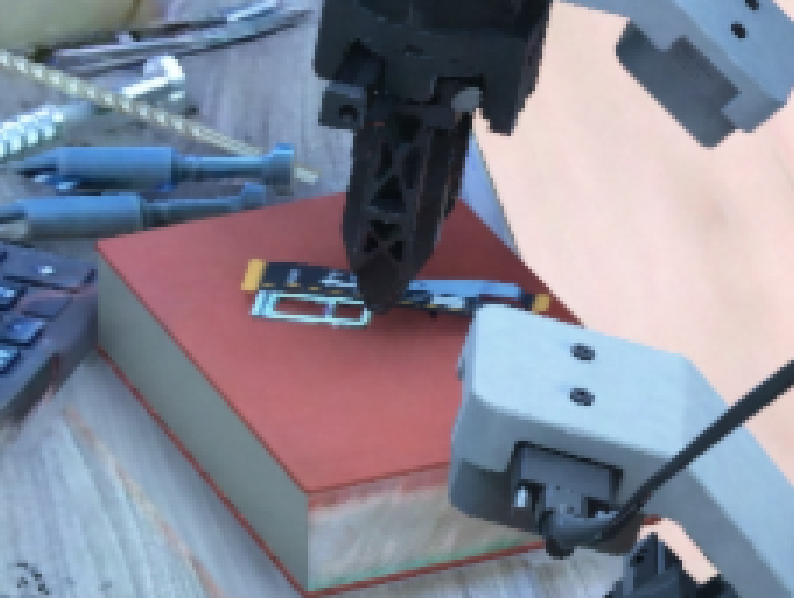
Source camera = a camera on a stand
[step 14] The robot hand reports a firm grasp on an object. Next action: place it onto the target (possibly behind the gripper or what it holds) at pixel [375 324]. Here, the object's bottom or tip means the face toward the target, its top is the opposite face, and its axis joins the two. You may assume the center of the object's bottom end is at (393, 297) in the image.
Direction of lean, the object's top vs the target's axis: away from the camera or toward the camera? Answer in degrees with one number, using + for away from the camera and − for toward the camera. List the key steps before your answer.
Bottom at (393, 297)
10 mm back along its center line: (393, 268)
If it were straight, that would be at (393, 268)
The difference has a component of 0.1 px away from the camera
At about 1.62 px/mm, that's 0.1 / 1.62 = 0.1 mm
Its top leans asin(0.1 / 10) = 1° that way, so its bottom points toward the camera
Answer: +1
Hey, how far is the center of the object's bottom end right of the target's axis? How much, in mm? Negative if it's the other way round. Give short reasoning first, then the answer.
Bottom at (393, 297), target at (375, 324)
Gap along the axis ≈ 4.3 mm
Pushed straight on, it lands at (392, 310)
Its miss has a component of 17.1 px right
Scale that way ≈ 3.32 px/mm
Offset = 17.1 / 3.32 = 5.2 mm
Answer: +5.2
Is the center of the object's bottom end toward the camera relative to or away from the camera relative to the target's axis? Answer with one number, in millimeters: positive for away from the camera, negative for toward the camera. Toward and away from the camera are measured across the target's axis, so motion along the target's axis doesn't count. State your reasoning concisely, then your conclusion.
Bottom at (393, 297), target at (375, 324)
Gap along the axis ≈ 4.3 mm
Pushed straight on, it lands at (392, 310)
Its miss has a component of 14.5 px away from the camera
Scale that way ≈ 1.64 px/mm
Offset = 14.5 / 1.64 = 8.8 mm
Answer: +8.8
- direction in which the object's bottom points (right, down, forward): [-0.01, 0.86, 0.52]
